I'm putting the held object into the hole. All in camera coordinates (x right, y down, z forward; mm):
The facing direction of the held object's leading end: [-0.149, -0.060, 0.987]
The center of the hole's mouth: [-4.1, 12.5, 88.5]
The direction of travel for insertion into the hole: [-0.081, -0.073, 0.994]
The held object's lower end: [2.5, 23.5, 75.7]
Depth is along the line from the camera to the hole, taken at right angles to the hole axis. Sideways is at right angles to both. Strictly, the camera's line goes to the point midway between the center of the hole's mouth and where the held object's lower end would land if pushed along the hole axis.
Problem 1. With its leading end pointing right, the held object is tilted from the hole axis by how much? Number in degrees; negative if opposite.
-4.0

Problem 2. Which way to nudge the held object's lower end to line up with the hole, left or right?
left

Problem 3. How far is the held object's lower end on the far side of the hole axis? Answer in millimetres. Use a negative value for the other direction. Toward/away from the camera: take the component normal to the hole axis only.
11.0
